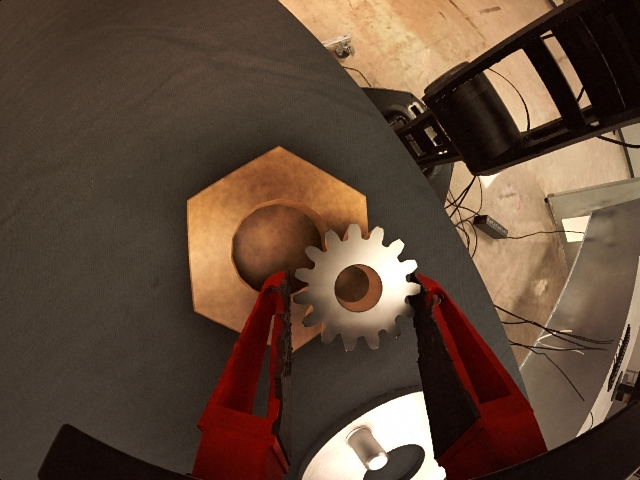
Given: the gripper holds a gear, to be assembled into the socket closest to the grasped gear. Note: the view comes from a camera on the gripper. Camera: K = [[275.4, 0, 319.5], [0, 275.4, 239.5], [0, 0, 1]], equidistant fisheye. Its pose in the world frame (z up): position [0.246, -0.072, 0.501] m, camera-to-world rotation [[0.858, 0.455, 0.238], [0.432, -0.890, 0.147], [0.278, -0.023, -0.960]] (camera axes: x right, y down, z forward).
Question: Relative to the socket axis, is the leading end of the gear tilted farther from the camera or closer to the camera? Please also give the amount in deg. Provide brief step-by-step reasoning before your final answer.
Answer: If it were straight, the gear would be seen about 24° from end-on
It's seen about 6° from end-on
Its rear end leans 24 - 6 = 18° closer to the camera, so its leading end points farther from the camera
Answer: farther, 18°
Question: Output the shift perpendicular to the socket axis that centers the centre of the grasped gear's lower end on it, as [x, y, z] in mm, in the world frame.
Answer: [-30.0, 0.3, 0.0]
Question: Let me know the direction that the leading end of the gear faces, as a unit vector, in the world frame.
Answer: [0.30, 0.06, -0.95]
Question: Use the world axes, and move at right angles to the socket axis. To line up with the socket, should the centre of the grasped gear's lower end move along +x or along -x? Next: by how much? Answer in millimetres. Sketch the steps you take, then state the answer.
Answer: Move down in the image ≈ -5.9 mm, along [0.19, -0.98, 0.00]
Move farther from the camera ≈ -29.4 mm, along [0.98, 0.19, 0.00]
x: -5.9 × 0.19 + -29.4 × 0.98 = -29.9 mm
Answer: -x, 29.9 mm
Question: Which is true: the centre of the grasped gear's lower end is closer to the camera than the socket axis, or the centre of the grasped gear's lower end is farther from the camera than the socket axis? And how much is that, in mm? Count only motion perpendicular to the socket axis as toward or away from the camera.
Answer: farther, 29.4 mm
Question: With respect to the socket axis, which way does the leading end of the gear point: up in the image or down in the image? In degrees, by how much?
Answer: 0°
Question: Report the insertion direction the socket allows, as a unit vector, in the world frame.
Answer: [0.00, 0.00, -1.00]
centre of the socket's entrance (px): (283, 250)
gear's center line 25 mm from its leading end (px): (358, 288)
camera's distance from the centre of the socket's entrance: 11.3 cm
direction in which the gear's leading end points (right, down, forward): [0.02, 0.11, 0.99]
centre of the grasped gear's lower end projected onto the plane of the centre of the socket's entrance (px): (344, 282)
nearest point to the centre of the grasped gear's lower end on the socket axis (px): (286, 251)
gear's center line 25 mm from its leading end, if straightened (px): (380, 293)
